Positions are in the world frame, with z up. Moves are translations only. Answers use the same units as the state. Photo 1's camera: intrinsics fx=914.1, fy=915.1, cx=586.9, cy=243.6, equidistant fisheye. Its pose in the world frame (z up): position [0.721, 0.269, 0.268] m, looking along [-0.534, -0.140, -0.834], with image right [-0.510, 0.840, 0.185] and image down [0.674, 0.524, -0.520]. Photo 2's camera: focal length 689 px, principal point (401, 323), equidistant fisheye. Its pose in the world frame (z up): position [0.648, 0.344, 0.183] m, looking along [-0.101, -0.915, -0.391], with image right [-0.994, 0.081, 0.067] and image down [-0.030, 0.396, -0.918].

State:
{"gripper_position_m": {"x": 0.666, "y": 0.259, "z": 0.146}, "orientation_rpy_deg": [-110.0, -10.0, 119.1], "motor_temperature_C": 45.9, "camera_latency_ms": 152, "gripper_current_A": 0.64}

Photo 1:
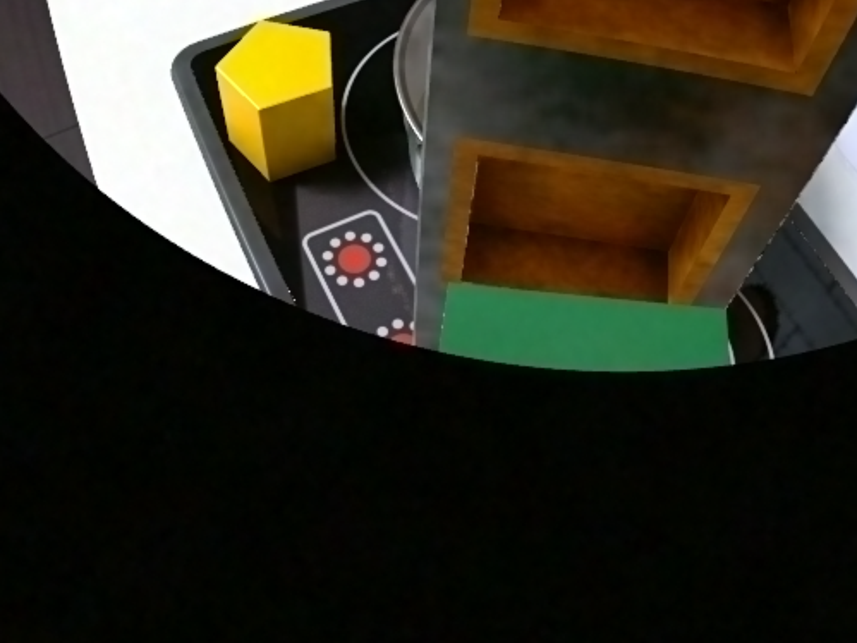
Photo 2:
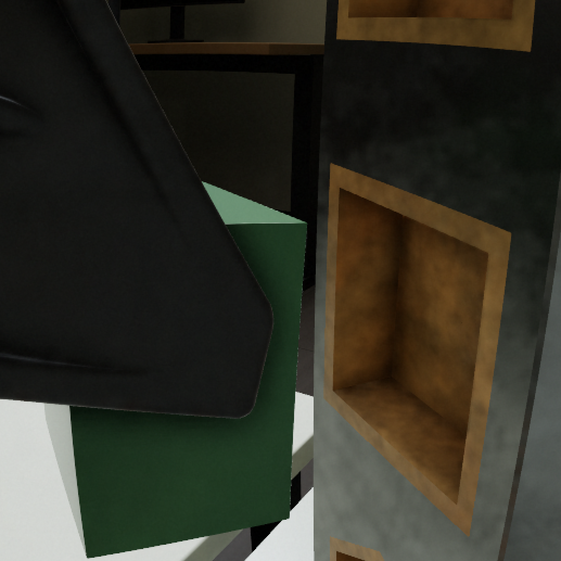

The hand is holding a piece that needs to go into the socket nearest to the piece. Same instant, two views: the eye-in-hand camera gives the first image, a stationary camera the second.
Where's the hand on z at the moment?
0.146 m
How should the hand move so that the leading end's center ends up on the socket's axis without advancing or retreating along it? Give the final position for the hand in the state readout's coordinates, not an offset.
{"x": 0.666, "y": 0.260, "z": 0.141}
